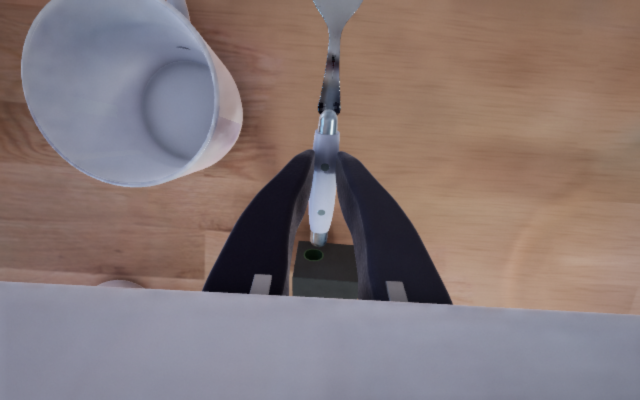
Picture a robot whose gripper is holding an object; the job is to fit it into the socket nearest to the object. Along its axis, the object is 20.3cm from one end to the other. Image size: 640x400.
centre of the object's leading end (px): (318, 245)
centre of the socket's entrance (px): (313, 255)
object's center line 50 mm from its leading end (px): (322, 192)
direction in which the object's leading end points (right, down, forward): [-0.06, 0.79, 0.60]
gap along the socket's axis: 11.1 mm
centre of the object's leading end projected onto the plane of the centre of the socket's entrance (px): (317, 255)
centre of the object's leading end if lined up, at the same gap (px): (314, 245)

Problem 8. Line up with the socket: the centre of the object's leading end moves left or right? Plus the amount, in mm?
left, 3.0 mm

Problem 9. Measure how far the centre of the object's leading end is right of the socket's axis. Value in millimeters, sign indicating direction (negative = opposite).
+3.0
